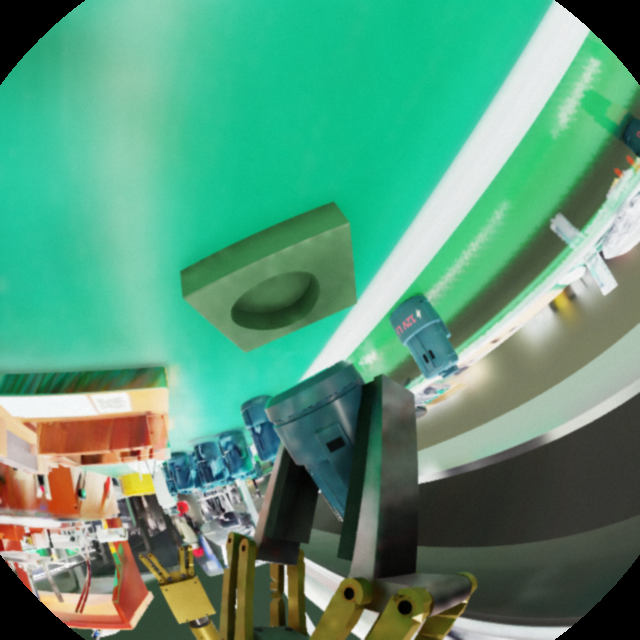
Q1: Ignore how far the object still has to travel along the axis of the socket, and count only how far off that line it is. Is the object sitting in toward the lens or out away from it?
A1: out
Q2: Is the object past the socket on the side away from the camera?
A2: Yes
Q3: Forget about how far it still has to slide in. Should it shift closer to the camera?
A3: Yes
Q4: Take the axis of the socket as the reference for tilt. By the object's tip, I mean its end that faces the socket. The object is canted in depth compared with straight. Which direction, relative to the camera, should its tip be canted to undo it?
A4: Away from the camera
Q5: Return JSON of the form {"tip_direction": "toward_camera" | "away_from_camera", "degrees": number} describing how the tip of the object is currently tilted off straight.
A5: {"tip_direction": "toward_camera", "degrees": 17.8}
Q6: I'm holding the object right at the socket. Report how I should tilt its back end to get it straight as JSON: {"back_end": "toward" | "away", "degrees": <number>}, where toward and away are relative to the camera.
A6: {"back_end": "toward", "degrees": 17.8}
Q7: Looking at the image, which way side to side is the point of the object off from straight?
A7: Left
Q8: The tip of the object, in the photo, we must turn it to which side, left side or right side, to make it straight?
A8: right
